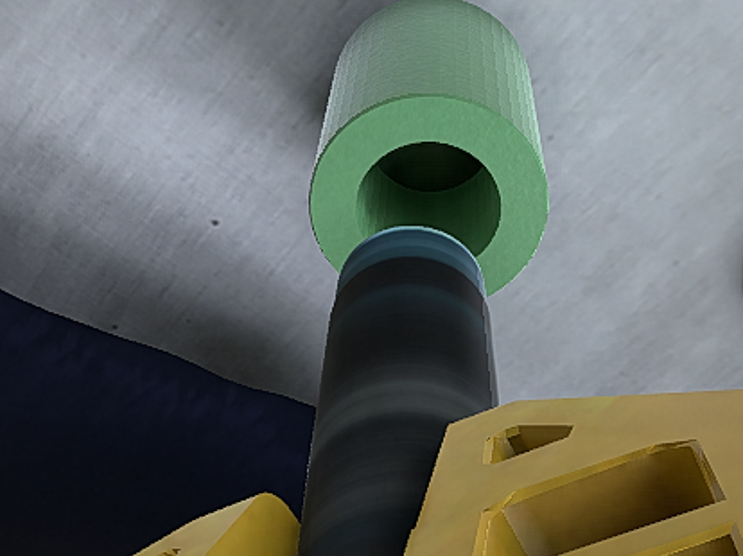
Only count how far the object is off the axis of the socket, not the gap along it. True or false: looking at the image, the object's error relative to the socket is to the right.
False
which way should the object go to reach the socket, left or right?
right
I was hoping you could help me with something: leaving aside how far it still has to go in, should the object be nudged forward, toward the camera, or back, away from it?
back
